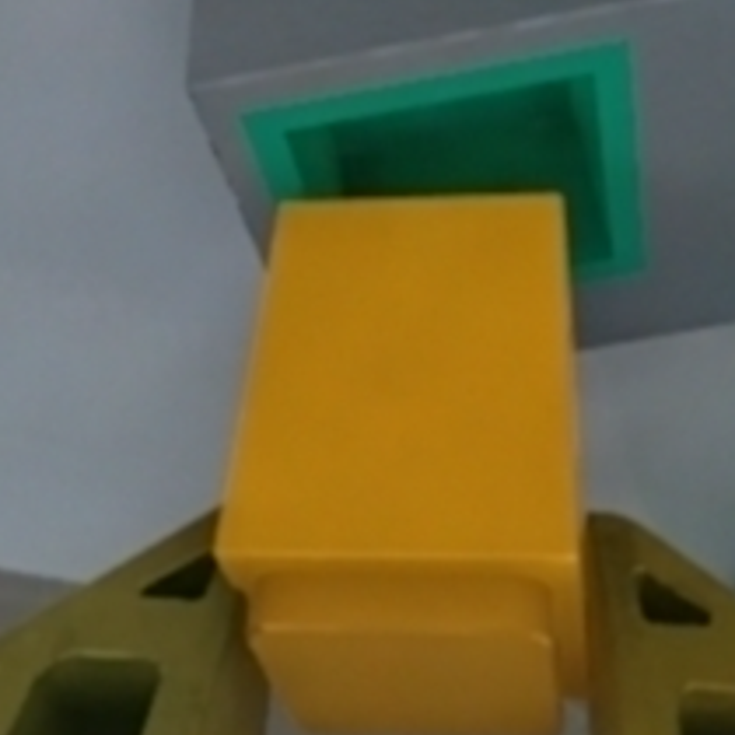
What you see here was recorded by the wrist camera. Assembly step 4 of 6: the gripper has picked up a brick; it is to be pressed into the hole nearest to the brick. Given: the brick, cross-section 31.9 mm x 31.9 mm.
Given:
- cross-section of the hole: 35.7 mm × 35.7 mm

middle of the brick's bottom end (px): [434, 282]
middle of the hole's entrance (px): [460, 199]
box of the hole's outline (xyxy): [282, 71, 613, 307]
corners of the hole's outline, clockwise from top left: [282, 131], [594, 71], [613, 259], [347, 307]
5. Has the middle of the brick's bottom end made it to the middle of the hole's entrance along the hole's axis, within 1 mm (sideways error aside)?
no
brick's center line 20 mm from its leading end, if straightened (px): [455, 442]
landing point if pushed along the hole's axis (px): [428, 236]
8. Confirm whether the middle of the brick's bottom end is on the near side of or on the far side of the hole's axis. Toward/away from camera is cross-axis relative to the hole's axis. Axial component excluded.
far side
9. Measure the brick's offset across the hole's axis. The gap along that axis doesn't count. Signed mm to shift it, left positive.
-4.5 mm
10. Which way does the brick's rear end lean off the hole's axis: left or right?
left
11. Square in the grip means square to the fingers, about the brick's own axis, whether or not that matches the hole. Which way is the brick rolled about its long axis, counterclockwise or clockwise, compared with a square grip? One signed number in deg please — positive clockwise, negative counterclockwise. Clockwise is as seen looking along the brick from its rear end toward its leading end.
-5.2
